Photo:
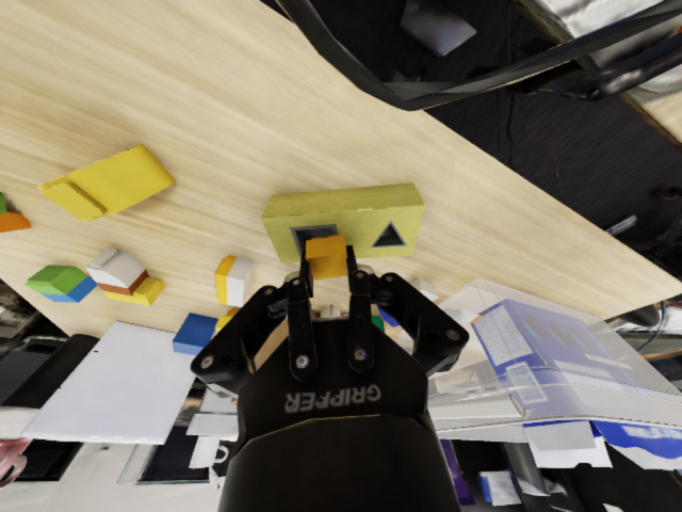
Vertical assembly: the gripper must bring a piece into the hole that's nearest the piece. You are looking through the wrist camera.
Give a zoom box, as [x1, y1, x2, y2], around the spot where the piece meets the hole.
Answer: [280, 190, 390, 300]
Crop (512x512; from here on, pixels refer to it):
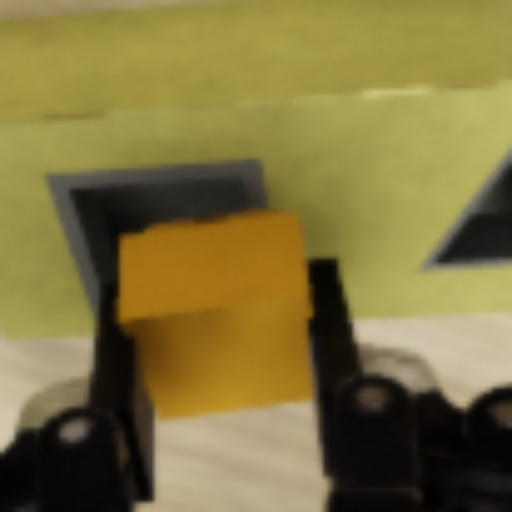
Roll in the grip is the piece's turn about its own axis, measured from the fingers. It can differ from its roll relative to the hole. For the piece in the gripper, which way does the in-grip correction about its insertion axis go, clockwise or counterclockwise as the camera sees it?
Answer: clockwise
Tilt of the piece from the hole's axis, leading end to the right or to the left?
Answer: left
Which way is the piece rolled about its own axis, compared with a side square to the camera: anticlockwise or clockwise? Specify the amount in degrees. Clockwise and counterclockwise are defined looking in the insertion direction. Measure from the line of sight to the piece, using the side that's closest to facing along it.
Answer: anticlockwise, 7.0°
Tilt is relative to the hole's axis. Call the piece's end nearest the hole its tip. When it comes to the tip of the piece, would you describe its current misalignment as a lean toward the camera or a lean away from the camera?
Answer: Toward
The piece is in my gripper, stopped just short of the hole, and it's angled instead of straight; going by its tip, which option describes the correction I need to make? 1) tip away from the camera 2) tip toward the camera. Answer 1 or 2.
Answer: 1
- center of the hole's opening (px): (171, 249)
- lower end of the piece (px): (222, 262)
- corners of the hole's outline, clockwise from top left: (68, 188), (244, 176), (264, 303), (109, 313)
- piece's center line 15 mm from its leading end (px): (226, 323)
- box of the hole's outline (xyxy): [68, 176, 264, 313]
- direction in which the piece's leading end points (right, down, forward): [-0.09, -0.78, 0.62]
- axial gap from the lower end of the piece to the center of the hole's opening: 3 mm
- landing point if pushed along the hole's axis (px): (223, 252)
